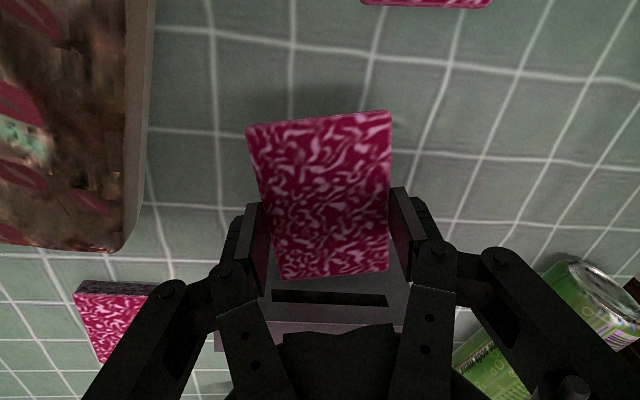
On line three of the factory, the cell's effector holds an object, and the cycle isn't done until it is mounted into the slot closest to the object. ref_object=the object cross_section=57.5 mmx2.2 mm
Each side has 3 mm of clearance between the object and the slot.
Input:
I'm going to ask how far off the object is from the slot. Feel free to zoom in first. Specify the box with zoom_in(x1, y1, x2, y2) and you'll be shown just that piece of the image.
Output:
zoom_in(230, 90, 490, 350)
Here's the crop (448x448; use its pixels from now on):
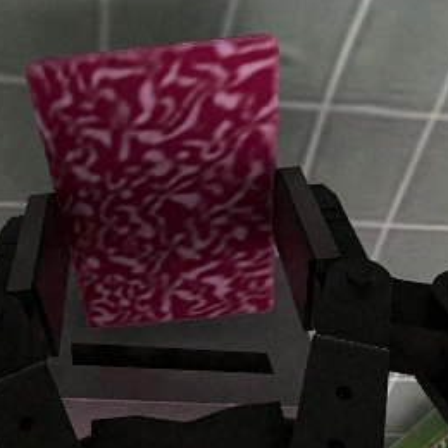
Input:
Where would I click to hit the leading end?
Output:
(178, 320)
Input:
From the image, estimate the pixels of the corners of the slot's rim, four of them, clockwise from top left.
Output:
(71, 342), (268, 352), (274, 374), (70, 364)
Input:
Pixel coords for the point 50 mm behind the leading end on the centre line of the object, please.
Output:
(164, 188)
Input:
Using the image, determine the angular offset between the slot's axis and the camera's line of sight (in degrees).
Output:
40 degrees
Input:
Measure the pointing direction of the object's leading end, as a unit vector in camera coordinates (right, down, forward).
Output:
[0.10, 0.81, 0.57]
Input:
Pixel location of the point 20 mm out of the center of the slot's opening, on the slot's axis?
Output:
(185, 314)
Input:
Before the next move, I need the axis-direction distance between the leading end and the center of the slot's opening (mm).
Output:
10.3 mm
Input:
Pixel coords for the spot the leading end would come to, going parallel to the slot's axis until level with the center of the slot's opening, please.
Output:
(173, 342)
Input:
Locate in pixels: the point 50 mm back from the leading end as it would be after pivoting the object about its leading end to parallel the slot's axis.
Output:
(213, 190)
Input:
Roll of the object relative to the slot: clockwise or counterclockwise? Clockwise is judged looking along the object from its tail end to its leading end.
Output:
Clockwise
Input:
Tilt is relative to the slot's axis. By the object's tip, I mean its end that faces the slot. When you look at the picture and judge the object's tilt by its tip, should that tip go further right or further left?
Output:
The tip should go further left.
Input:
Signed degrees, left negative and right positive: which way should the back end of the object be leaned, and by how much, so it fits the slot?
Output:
+15°
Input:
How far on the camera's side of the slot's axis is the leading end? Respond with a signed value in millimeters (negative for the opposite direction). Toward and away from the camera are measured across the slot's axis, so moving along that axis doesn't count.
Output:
-6.3
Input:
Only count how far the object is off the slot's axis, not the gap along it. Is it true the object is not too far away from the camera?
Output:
No
